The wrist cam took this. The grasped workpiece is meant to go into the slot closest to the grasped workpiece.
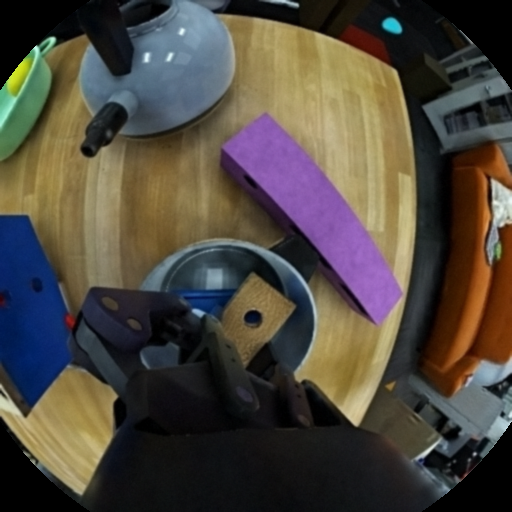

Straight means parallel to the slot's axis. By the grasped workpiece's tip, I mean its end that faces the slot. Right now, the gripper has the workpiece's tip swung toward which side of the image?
Left
